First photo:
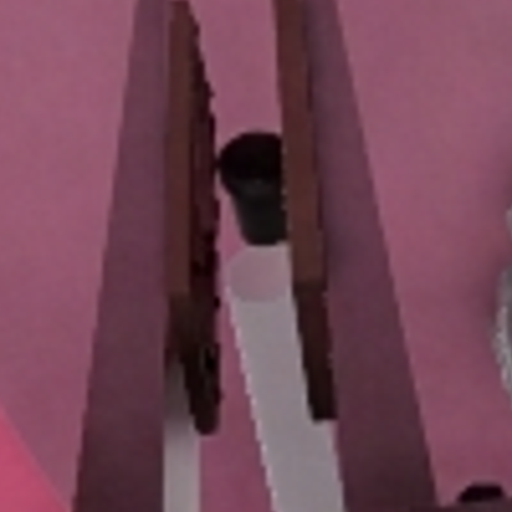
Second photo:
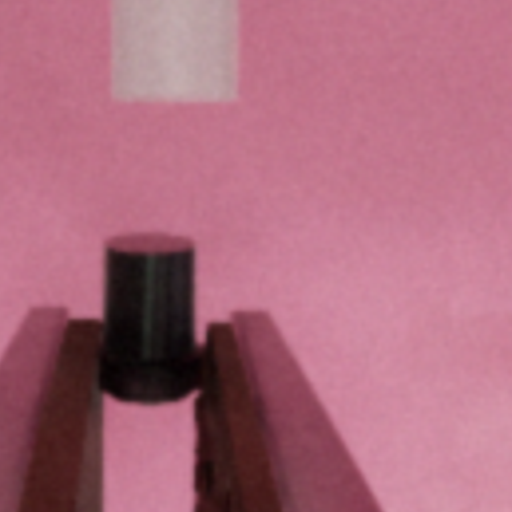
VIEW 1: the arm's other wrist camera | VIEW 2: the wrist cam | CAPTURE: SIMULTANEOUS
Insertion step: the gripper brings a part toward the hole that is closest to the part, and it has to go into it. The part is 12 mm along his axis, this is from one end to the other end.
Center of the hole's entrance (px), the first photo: (262,272)
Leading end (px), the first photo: (267,224)
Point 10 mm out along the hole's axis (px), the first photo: (251,216)
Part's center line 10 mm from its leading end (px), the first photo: (256,164)
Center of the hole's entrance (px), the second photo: (174,98)
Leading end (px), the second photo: (149,242)
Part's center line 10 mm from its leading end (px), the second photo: (149,365)
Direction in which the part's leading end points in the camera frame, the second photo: [0.01, -0.93, -0.36]
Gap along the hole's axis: 10.8 mm
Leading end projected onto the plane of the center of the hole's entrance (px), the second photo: (149,100)
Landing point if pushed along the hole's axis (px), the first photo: (278,285)
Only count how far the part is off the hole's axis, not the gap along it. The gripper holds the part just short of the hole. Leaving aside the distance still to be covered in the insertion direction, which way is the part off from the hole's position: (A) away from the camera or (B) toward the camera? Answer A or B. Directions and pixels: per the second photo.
B
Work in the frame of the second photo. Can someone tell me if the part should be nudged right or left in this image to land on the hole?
It should be nudged right.
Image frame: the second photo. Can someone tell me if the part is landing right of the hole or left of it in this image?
It's landing left of it.
